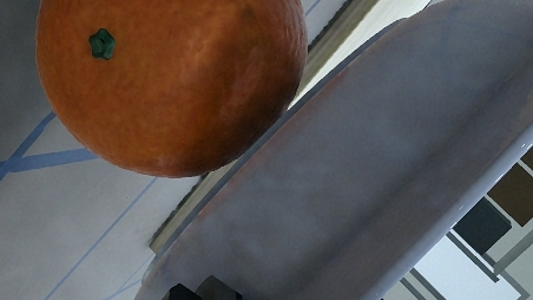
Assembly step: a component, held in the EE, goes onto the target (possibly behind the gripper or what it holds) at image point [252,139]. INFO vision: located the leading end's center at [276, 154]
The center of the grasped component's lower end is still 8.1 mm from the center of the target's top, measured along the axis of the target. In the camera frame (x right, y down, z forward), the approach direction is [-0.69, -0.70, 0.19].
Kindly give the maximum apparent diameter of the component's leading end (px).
378 px
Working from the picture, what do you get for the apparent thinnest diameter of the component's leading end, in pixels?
40 px
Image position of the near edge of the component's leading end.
[259, 137]
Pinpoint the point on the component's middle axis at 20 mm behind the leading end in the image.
[327, 206]
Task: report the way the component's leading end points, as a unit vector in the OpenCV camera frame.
[-0.69, -0.70, 0.18]
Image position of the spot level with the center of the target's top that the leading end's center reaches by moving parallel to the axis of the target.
[255, 134]
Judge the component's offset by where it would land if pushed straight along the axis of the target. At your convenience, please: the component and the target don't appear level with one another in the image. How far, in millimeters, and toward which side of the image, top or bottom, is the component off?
Toward the top, 1.8 mm
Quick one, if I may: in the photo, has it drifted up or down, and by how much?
Up, 1.8 mm
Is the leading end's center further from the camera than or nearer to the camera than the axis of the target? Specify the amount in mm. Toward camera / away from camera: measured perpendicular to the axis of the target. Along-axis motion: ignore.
Hard to tell from this view: probably between 7.0 mm nearer and 4.0 mm further. I'd look again from closer, or from another side.
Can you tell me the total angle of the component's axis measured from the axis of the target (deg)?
0 deg
